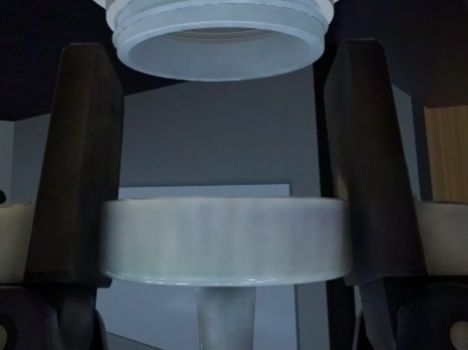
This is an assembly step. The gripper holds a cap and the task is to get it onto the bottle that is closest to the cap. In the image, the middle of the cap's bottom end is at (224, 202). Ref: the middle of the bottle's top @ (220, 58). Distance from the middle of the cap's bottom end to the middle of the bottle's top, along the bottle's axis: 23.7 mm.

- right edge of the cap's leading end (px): (345, 201)
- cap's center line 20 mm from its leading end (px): (226, 333)
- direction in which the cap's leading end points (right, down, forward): [-0.01, -0.97, 0.24]
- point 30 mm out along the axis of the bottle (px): (225, 244)
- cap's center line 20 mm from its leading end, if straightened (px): (227, 330)
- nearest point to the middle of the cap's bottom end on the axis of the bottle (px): (224, 203)
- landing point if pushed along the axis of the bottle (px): (221, 64)
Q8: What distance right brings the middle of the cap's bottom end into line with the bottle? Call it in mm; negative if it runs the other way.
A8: 0
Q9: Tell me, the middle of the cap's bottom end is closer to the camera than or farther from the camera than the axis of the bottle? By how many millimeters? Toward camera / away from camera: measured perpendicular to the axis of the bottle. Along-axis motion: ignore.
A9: farther, 4 mm
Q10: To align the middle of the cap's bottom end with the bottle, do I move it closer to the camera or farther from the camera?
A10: closer
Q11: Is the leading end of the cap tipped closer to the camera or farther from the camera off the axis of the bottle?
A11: farther
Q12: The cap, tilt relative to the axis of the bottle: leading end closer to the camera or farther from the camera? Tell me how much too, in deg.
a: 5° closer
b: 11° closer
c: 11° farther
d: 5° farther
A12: d
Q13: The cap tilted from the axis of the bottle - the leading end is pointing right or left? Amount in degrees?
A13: right, 1°
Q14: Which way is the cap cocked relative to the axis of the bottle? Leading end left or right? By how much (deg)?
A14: right, 1°
